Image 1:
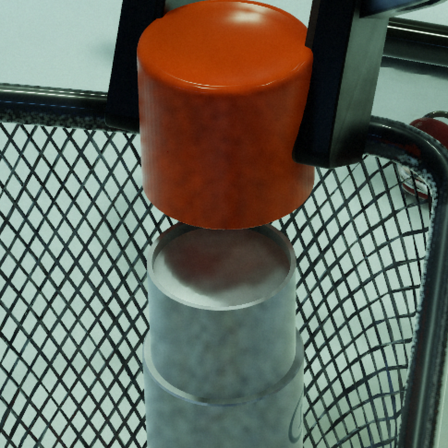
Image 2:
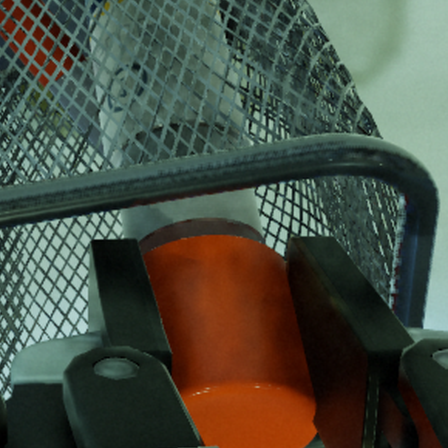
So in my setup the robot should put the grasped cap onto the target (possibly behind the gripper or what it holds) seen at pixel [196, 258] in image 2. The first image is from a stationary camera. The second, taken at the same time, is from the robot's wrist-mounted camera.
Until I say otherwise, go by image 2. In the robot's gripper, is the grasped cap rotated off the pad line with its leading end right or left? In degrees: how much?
0°

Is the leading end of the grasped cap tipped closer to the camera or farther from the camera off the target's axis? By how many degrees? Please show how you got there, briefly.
Leading end at [202, 285]
20 mm back along its center line: [222, 401]
If it were straight, that would be at [224, 403]
The difference has a component of 2.7 px closer to the camera
At about 3.08 px/mm, that's 2.7 / 3.08 = 0.9 mm
Its back end leans asin(0.9 / 20) = 3° that way, so its leading end points farther from the camera
Final answer: 3° farther

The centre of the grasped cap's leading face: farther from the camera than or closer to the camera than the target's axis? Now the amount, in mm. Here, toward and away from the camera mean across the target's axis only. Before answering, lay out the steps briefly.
Image 2: leading end at [202, 285], target at [196, 258]
Image 1: leading end at [228, 179], target at [221, 260]
Let g be the gap along the axis, d the offset away from image 2's camera, and s the offset to the right in image 2
s ≈ 0.1 mm
In image 2 it looks 4.4 mm out along the axis: 0.84 g + 0.54 d = 4.4
In image 1 it looks 12.7 mm out along the axis: 0.76 g - 0.64 d - 0.1 s = 12.7
Solving: g = 10.2 mm, d = -7.7 mm
Final answer: 7.7 mm closer
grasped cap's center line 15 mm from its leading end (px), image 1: [226, 99]
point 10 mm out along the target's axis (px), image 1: [220, 210]
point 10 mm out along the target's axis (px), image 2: [206, 310]
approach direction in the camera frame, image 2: [-0.06, -0.74, 0.67]
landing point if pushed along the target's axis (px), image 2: [192, 232]
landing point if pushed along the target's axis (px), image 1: [228, 228]
